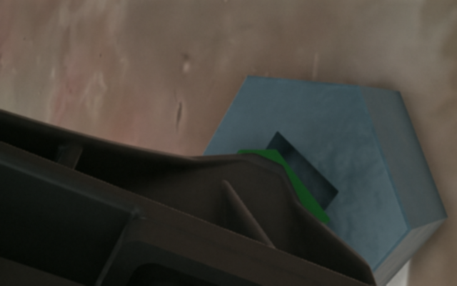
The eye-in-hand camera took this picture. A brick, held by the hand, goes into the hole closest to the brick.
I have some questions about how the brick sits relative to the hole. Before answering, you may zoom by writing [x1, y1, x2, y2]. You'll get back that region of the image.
[180, 26, 440, 286]
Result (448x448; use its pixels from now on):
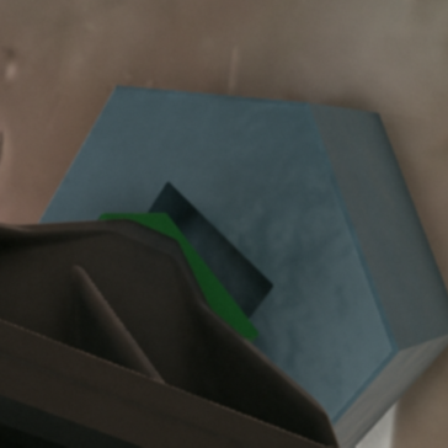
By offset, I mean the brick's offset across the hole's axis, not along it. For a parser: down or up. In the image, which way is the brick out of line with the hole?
down
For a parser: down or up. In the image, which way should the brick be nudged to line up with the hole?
up
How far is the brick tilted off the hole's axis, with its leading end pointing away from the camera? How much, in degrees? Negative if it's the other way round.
-1
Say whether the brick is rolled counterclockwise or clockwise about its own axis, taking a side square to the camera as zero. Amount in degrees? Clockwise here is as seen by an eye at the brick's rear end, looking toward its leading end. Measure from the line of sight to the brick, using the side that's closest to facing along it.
33° counterclockwise
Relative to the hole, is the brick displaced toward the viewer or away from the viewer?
Toward the viewer
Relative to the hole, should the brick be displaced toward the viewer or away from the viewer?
Away from the viewer
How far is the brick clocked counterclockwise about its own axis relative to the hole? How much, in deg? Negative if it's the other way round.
-6
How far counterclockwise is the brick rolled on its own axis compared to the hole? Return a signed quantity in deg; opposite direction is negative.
-6
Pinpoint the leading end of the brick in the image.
(165, 322)
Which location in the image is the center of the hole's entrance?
(177, 289)
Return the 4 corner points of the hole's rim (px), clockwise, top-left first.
(167, 180), (274, 285), (187, 400), (96, 293)
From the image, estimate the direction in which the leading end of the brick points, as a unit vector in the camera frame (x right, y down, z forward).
[0.70, 0.00, 0.72]
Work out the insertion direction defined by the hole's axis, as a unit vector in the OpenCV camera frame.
[0.68, -0.01, 0.74]
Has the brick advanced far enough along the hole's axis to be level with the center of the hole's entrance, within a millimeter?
no
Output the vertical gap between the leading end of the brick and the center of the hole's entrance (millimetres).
6.9
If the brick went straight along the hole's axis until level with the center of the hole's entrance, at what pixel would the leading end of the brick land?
(185, 318)
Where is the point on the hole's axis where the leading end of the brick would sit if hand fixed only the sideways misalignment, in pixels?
(157, 292)
